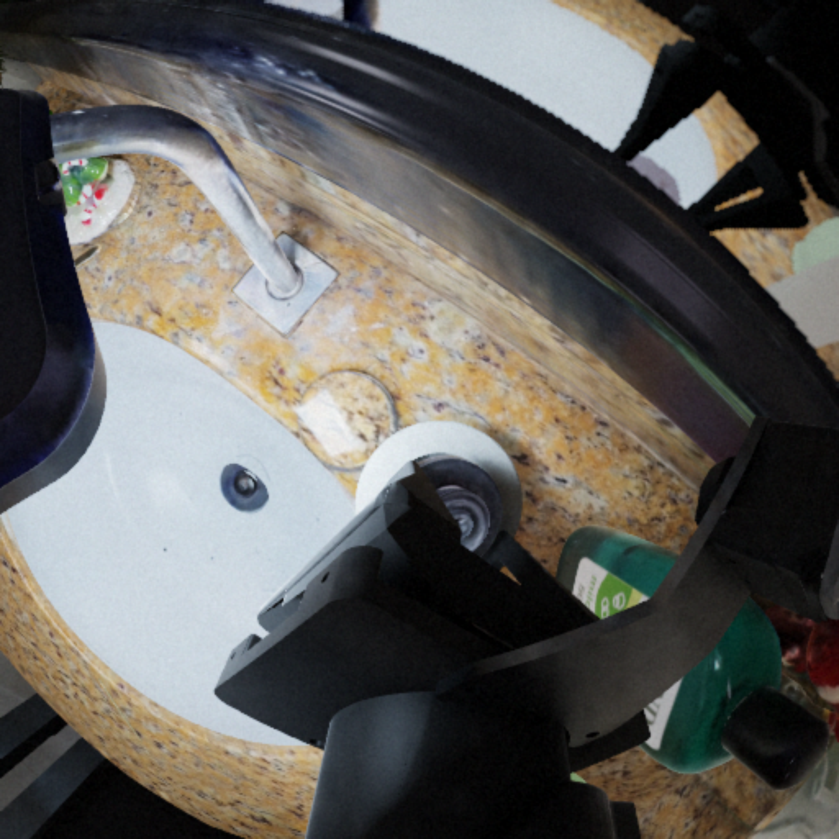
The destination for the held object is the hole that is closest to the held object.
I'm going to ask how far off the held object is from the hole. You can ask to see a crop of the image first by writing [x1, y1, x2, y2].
[330, 420, 510, 600]
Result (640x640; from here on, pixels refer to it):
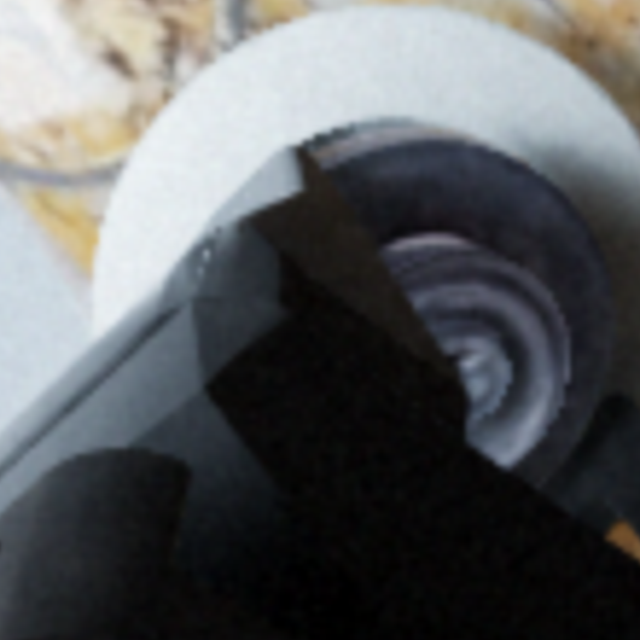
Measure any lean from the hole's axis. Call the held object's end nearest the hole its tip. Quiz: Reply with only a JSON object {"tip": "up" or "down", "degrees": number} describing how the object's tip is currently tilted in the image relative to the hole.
{"tip": "up", "degrees": 4.1}
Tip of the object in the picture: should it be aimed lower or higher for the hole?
lower
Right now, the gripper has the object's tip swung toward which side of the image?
Left
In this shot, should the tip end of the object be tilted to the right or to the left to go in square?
It should be tilted to the right.
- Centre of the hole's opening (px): [394, 305]
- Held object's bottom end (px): [408, 334]
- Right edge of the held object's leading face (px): [599, 318]
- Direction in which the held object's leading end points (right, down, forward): [-0.26, -0.03, 0.97]
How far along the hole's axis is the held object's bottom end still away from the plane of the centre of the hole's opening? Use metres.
Can't tell exactly from nearly end-on: probably 0.013 to 0.034 m. A look from the side would settle it.
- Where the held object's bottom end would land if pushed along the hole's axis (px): [392, 304]
